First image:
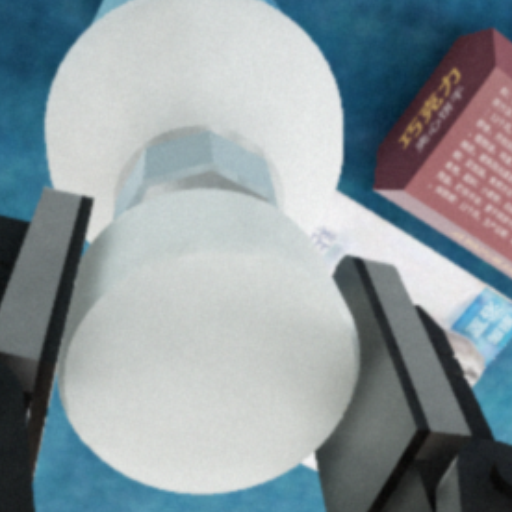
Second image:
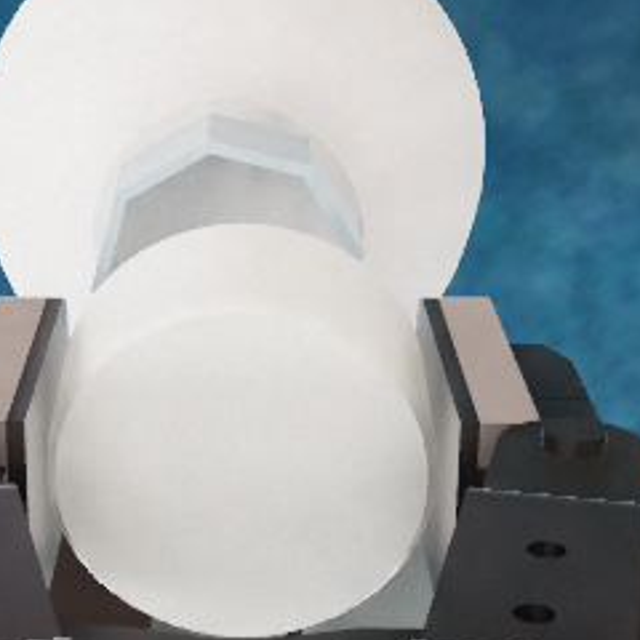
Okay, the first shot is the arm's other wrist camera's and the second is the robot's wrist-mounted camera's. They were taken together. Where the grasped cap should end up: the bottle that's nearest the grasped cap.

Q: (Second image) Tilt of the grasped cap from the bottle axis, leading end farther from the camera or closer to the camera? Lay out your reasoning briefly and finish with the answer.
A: If it were straight, the grasped cap would be seen about 21° from end-on
It's seen about 27° from end-on
Its back end leans 27 - 21 = 6° farther from the camera, so its leading end points closer to the camera
=> Closer
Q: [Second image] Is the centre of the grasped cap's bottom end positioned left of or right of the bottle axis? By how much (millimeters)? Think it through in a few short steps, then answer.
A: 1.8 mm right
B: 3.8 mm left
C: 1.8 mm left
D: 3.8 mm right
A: Leading end at (243, 392), bottle at (227, 273)
Gap along the axis ≈ 26.5 mm
Pushed straight on, it lands at (243, 308)
Its miss has a component of 15.8 px right
Scale that way ≈ 8.97 px/mm
Offset = 15.8 / 8.97 = 1.8 mm
=> A
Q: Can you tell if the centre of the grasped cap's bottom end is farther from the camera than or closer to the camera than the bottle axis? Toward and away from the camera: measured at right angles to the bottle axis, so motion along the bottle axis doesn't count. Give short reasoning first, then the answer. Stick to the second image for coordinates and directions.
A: The second image: leading end at (243, 392), bottle at (227, 273)
The first image: leading end at (200, 314), bottle at (200, 244)
Let g be the gap along the axis, d the offset away from the second image's camera, and s the offset to the right in the second image
s ≈ 1.8 mm
In the second image it looks 11.8 mm out along the axis: 0.3 g + 0.95 d - 0.01 s = 11.8
In the first image it looks 9.4 mm out along the axis: 0.5 g - 0.83 d - 0.26 s = 9.4
Solving: g = 26.5 mm, d = 4.1 mm
=> Farther
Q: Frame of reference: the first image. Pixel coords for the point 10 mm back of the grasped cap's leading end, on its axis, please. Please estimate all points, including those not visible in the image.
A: (206, 353)
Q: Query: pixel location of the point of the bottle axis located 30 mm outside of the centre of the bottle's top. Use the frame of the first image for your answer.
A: (206, 355)
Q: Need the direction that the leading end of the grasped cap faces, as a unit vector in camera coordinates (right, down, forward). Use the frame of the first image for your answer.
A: [-0.03, -0.35, 0.93]
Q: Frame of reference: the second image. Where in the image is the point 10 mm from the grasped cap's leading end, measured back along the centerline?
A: (241, 440)
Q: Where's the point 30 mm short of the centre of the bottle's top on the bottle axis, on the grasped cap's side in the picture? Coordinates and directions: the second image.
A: (225, 365)
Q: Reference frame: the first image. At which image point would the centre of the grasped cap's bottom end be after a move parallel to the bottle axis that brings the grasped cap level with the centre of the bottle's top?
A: (196, 221)
